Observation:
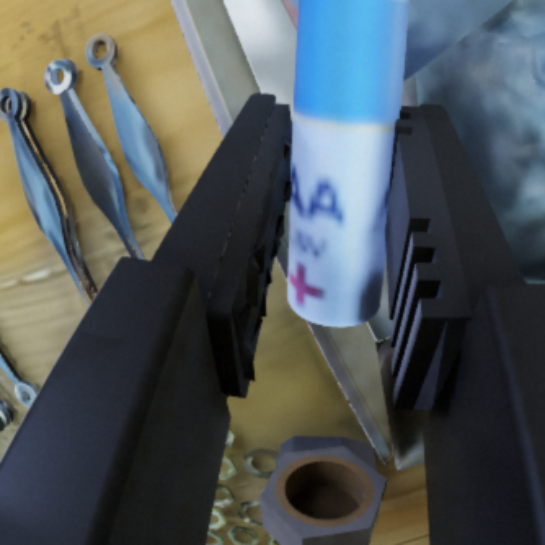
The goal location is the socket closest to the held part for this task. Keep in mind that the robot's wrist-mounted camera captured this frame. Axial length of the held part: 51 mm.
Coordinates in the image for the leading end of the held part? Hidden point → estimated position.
(333, 305)
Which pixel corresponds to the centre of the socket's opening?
(324, 489)
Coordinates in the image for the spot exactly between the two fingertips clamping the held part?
(344, 149)
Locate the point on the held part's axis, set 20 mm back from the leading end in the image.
(341, 192)
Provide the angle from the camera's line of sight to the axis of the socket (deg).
32
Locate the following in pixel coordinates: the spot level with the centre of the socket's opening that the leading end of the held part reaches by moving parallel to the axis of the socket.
(323, 483)
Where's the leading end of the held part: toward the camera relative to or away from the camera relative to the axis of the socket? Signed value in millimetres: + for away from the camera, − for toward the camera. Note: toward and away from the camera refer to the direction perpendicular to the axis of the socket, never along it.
1.8
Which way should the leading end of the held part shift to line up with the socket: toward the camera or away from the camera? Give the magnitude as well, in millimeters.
1.8 mm toward
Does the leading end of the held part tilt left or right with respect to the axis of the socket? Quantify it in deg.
1° left
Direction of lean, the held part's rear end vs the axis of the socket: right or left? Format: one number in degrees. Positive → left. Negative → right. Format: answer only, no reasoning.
-1
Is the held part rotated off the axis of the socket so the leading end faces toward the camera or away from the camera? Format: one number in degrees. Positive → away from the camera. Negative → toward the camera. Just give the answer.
-1
